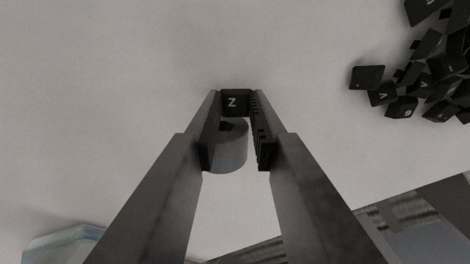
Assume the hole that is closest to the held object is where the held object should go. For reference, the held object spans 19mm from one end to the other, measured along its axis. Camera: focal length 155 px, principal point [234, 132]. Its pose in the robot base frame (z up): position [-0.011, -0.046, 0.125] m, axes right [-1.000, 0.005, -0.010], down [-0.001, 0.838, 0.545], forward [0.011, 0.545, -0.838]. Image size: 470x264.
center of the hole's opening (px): [220, 125]
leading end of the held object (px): [236, 118]
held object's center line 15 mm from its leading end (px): [236, 95]
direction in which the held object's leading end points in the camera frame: [0.01, 0.84, 0.54]
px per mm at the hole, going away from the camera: 0.8
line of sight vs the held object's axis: 62°
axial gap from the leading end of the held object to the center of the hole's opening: 3.0 mm
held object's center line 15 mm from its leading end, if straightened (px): [236, 95]
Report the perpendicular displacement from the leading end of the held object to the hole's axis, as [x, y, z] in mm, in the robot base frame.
[9.9, 0.0, 4.1]
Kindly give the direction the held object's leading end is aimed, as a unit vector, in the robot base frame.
[0.00, 1.00, 0.00]
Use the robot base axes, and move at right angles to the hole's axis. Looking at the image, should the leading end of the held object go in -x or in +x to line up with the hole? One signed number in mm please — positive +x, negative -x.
9.9
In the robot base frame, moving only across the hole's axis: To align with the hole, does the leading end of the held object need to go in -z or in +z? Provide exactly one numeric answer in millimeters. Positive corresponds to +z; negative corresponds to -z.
4.1
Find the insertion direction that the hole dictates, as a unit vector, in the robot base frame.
[0.00, 1.00, 0.00]
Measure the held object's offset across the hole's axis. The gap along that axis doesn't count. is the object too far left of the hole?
no
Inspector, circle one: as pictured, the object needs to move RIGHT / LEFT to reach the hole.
Left
